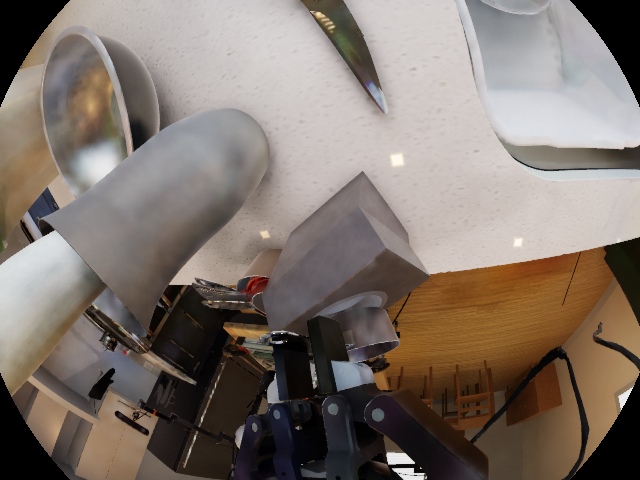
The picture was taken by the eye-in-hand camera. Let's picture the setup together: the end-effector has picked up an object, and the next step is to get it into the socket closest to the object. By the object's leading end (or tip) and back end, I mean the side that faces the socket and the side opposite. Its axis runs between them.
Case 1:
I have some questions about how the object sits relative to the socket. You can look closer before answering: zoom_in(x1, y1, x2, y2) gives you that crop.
zoom_in(290, 260, 410, 380)
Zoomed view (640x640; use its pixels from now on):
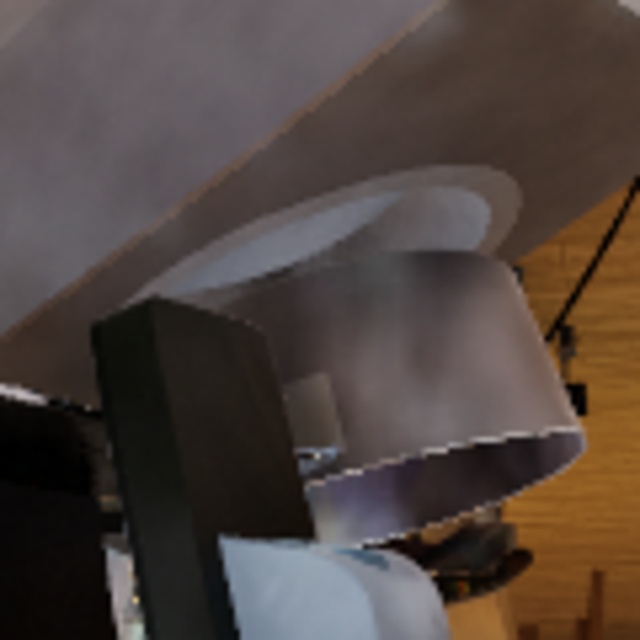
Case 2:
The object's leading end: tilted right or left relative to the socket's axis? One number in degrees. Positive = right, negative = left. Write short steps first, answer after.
Leading end at (341, 325)
20 mm back along its center line: (374, 456)
If it were straight, that would be at (395, 449)
The difference has a component of 22.2 px left
At about 7.37 px/mm, that's 22.2 / 7.37 = 3.0 mm
Its back end leans asin(3.0 / 20) = 9° that way, so its leading end points right
Answer: 9
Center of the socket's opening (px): (311, 295)
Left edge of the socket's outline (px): (131, 370)
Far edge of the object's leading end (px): (360, 372)
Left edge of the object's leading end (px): (168, 370)
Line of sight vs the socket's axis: 71°
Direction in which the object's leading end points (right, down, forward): [-0.17, -0.75, 0.64]
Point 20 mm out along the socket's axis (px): (365, 419)
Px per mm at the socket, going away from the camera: 2.3
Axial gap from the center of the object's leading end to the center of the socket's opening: 5.0 mm
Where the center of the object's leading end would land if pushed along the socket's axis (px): (327, 295)
